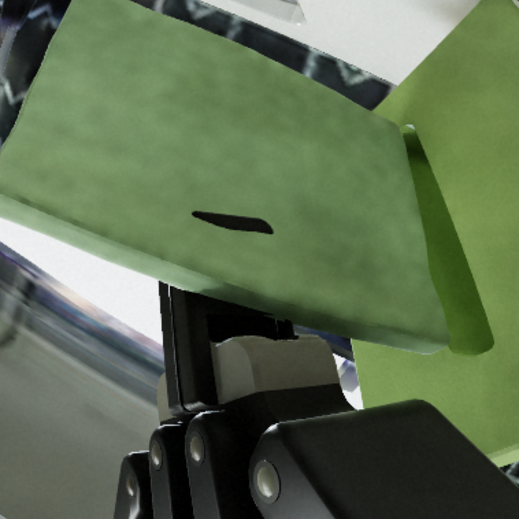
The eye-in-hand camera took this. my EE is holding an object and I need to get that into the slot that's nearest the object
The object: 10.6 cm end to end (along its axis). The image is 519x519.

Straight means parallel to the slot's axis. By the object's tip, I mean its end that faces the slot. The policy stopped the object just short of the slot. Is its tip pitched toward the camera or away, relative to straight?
Its tip is pitched toward the camera.

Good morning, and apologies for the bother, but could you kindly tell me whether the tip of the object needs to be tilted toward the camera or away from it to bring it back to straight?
Away

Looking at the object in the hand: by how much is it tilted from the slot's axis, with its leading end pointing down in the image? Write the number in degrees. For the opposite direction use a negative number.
2

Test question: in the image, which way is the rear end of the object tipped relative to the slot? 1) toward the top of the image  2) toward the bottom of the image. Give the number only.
1

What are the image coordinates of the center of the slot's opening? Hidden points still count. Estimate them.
[429, 232]

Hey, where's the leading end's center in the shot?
[415, 230]

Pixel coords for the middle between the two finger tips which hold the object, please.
[212, 228]

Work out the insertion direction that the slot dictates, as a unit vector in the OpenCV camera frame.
[0.86, 0.32, 0.40]

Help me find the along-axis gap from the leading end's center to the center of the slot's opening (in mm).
6.7 mm

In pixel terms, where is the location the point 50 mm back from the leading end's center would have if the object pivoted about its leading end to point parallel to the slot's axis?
[267, 180]

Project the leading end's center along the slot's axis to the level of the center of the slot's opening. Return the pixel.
[430, 235]

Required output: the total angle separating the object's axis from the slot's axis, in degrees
8°
